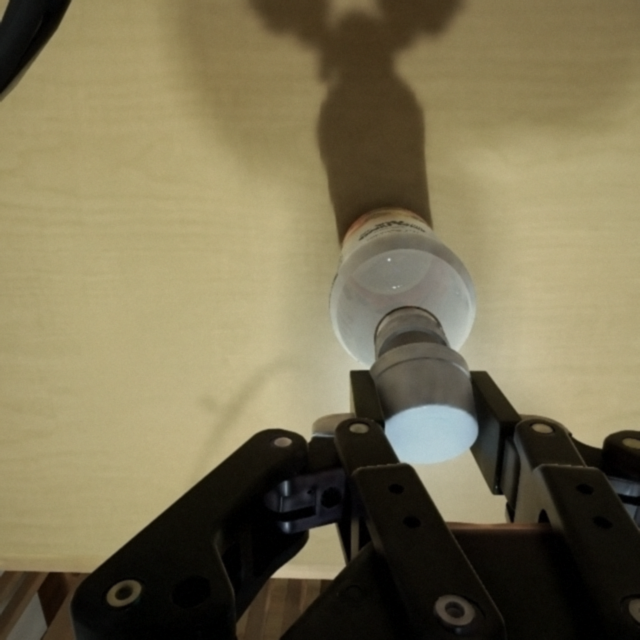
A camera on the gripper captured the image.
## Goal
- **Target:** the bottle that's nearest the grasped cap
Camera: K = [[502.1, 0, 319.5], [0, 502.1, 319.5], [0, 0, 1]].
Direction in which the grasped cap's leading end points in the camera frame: [0.01, -0.66, 0.75]
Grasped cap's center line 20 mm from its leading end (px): (426, 428)
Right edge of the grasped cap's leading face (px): (468, 368)
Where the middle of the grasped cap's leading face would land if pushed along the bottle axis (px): (413, 362)
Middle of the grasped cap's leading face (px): (417, 377)

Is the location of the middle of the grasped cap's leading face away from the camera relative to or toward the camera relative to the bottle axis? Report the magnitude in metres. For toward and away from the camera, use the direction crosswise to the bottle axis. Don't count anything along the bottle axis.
Away, 0.0009 m

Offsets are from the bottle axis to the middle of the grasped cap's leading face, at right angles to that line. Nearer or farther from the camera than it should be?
farther
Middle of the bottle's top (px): (413, 359)

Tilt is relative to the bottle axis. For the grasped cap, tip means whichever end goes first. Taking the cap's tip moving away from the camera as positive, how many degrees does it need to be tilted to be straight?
24°

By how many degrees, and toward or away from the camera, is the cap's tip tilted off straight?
24 degrees, toward the camera.
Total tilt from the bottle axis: 24°
